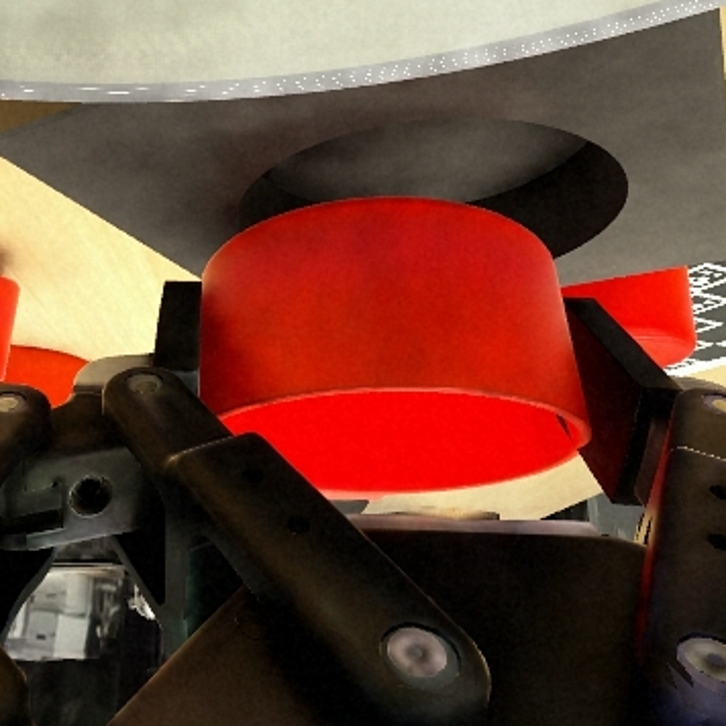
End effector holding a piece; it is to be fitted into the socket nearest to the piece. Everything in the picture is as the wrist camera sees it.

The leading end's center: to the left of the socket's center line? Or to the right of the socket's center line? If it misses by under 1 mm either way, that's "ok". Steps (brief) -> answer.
Leading end at (371, 280), socket at (422, 220)
Gap along the axis ≈ 11.2 mm
Pushed straight in, it lands at (368, 231)
Its miss has a component of 55.1 px to the left
Scale that way ≈ 4.9 px/mm
Offset = 55.1 / 4.9 = 11.2 mm
So: Left

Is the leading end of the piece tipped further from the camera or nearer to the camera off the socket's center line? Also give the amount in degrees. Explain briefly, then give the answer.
If it were straight, the piece would be seen about 68° from end-on
It's seen about 64° from end-on
Its rear end leans 68 - 64 = 4° nearer to the camera, so its leading end points further from the camera
So: 4° further

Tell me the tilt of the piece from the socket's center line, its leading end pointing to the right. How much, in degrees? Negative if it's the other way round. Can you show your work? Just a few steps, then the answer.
Leading end at (371, 280)
30 mm back along its center line: (380, 423)
If it were straight, that would be at (379, 426)
The difference has a component of 1.3 px to the right
At about 5.33 px/mm, that's 1.3 / 5.33 = 0.2 mm
Its rear end leans asin(0.2 / 30) = 0° that way
So: 0

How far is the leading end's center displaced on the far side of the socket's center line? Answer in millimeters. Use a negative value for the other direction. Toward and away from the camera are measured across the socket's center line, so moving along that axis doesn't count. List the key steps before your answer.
Leading end at (371, 280), socket at (422, 220)
Gap along the axis ≈ 11.2 mm
Pushed straight in, it lands at (368, 231)
Its miss has a component of 6.6 px further from the camera
Scale that way ≈ 2.05 px/mm
Offset = 6.6 / 2.05 = 3.2 mm
So: 3.2

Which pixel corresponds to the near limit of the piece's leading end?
(358, 191)

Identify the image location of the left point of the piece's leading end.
(207, 291)

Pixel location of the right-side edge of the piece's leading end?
(548, 268)

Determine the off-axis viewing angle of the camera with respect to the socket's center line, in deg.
65

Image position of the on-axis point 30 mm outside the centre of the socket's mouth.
(435, 362)

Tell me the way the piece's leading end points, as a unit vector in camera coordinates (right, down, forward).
[0.03, -0.88, 0.47]

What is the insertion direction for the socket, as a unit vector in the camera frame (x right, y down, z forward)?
[0.02, -0.92, 0.40]

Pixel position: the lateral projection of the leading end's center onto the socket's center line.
(427, 271)

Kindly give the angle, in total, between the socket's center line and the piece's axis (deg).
4
